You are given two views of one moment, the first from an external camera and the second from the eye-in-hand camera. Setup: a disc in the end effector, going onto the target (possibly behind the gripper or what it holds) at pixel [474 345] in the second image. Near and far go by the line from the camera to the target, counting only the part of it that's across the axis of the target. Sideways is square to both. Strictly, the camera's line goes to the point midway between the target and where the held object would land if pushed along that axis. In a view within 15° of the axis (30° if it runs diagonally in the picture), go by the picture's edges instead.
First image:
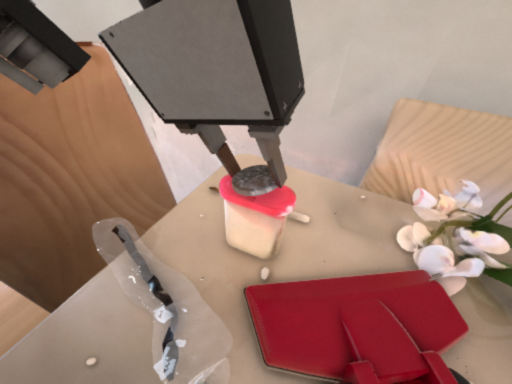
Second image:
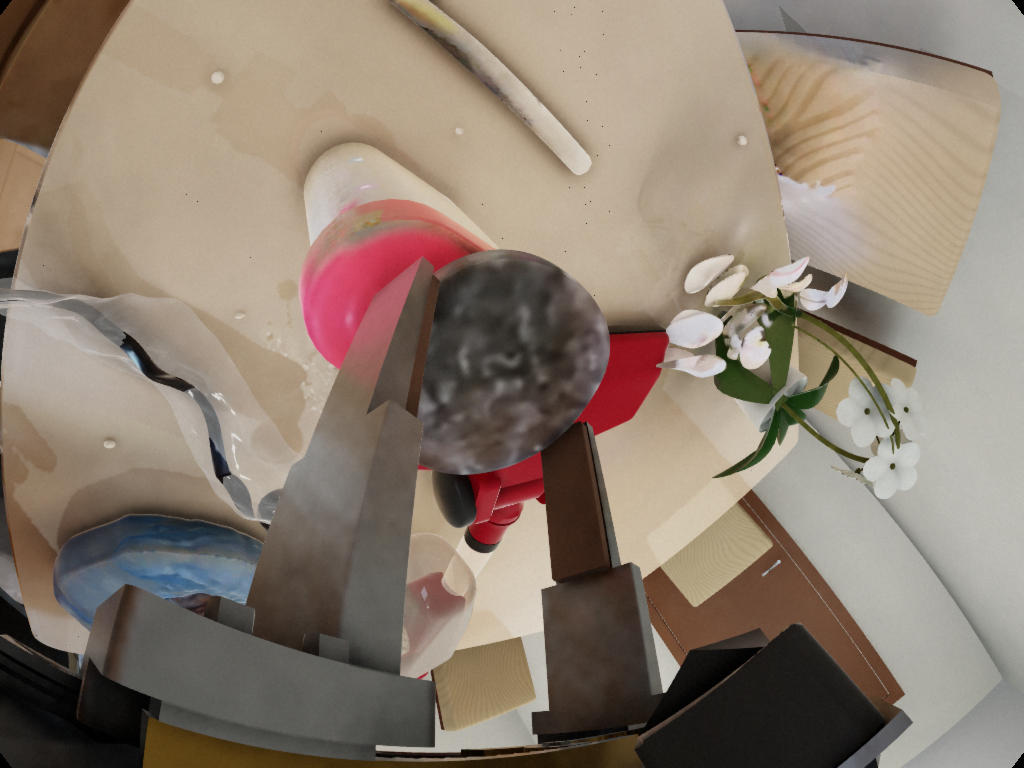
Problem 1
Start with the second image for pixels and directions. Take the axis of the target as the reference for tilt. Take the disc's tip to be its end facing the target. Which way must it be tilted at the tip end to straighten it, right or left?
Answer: left
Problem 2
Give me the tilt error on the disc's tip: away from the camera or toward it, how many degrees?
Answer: Away from the camera, 15°
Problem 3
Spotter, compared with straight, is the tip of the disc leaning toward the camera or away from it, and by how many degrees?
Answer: Away from the camera, 15°
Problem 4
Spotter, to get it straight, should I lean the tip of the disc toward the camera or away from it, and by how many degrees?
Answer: Toward the camera, 15°
